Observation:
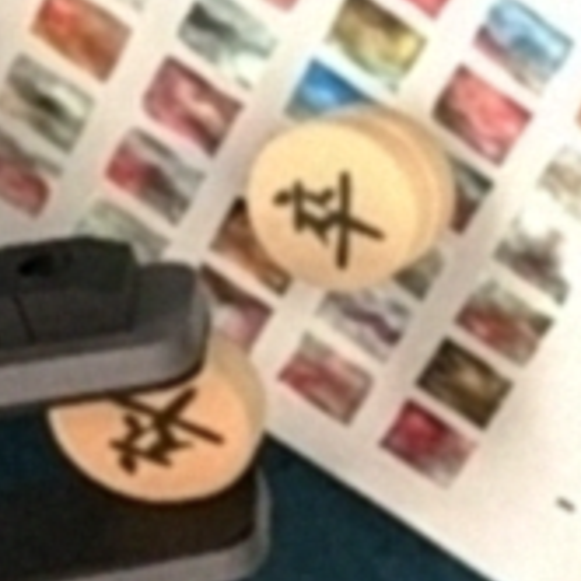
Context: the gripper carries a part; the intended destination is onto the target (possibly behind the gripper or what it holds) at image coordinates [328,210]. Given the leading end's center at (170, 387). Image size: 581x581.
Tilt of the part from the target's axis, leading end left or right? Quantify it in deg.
Left, 7 degrees

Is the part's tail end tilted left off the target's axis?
No

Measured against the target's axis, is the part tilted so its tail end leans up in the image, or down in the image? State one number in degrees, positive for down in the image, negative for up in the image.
+15

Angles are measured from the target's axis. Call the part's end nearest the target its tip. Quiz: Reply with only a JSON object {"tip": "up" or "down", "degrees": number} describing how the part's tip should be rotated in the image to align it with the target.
{"tip": "down", "degrees": 15}

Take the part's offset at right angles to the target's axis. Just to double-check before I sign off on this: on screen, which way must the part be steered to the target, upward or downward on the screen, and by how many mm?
Upward, 17.2 mm

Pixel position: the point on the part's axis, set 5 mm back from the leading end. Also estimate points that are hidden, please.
(160, 407)

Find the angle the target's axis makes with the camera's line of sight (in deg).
25 degrees

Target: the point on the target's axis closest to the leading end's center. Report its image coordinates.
(237, 263)

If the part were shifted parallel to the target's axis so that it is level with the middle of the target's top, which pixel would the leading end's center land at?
(267, 322)

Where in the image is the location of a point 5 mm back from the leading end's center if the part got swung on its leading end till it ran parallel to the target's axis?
(153, 399)

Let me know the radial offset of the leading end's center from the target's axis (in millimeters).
20.8 mm
